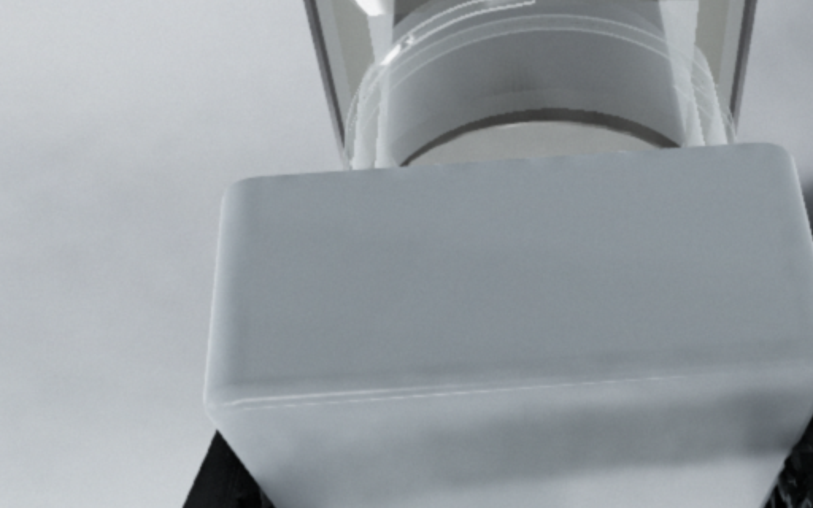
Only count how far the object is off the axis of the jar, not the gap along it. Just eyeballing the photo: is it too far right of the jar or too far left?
It's too far left.
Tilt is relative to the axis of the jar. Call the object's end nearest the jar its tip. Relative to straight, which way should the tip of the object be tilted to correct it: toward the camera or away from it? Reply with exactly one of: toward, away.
away
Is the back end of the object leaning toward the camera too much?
No
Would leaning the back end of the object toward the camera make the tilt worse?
No
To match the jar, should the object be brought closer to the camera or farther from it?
Farther
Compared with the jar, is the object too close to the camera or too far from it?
Too close
